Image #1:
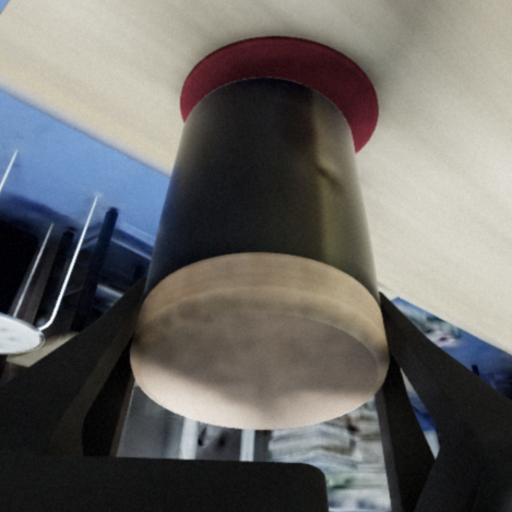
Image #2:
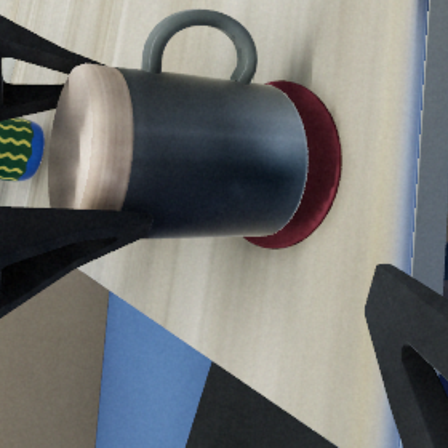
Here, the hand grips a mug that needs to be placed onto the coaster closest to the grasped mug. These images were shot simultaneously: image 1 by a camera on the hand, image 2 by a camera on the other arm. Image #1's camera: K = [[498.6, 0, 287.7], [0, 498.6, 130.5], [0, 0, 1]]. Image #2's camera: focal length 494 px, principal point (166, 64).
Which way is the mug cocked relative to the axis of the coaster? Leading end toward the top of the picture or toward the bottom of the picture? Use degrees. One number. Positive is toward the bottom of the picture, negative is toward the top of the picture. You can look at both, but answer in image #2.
-6
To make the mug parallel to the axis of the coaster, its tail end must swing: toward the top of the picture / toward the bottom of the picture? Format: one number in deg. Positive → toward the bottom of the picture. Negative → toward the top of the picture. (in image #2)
-6
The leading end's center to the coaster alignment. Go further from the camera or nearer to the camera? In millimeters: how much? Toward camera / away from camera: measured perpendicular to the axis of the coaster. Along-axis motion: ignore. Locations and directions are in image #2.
7.6 mm further
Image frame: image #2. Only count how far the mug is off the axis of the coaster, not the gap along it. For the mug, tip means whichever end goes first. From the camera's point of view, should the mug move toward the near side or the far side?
Toward the far side.
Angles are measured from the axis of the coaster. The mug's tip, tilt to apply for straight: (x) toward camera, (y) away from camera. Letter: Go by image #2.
y
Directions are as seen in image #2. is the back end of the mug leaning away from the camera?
yes
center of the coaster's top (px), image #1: (280, 117)
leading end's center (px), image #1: (267, 149)
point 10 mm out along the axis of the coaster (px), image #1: (279, 133)
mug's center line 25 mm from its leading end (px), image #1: (266, 188)
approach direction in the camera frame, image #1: [0.02, -0.75, 0.66]
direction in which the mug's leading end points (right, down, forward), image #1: [-0.01, -0.62, 0.79]
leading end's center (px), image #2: (258, 158)
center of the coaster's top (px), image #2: (268, 160)
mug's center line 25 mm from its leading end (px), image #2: (219, 156)
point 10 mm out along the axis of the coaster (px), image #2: (255, 158)
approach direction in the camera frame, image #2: [0.81, 0.24, 0.54]
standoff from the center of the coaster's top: 15.2 mm
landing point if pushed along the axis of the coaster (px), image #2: (278, 162)
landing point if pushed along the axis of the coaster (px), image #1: (269, 125)
